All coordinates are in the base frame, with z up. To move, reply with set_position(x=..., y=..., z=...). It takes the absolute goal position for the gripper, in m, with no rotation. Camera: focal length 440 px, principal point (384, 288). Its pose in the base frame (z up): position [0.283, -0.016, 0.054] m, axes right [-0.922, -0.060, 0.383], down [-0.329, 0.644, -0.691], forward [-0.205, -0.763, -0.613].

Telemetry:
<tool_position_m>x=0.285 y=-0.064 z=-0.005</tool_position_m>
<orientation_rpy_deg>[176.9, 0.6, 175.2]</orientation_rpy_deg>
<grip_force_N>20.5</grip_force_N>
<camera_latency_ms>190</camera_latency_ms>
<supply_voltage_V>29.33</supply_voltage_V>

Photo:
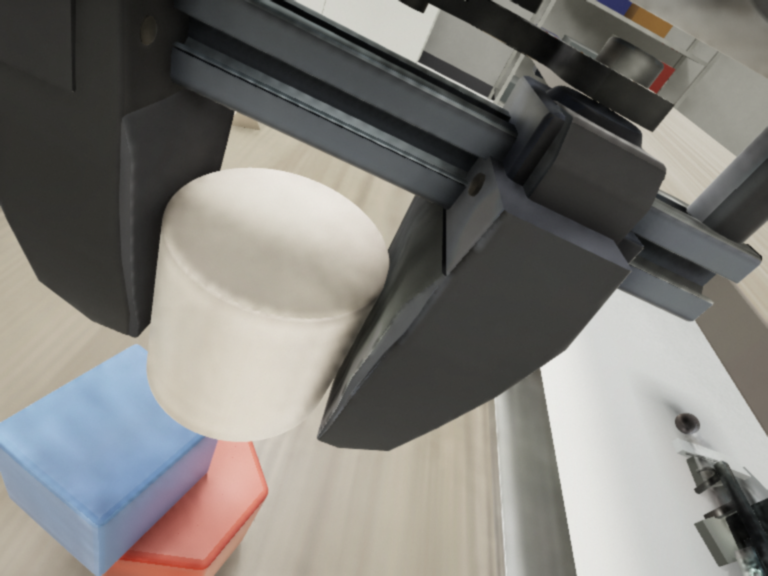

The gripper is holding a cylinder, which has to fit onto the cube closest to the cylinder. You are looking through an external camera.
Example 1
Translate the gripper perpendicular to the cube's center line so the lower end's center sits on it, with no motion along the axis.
set_position(x=0.304, y=-0.063, z=-0.005)
